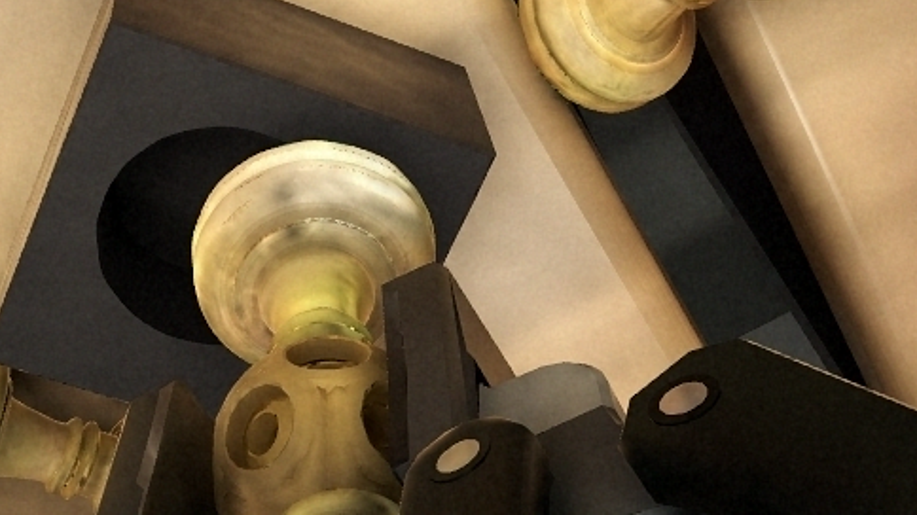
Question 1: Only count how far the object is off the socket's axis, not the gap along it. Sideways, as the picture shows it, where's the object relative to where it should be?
Too far right

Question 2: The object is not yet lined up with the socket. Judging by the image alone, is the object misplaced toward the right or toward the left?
Toward the right

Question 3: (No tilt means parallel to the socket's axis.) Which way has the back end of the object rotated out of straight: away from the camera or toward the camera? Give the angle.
Away from the camera, 2°

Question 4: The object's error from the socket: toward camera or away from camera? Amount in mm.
Toward camera, 4.8 mm.

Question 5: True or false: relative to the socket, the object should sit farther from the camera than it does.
True
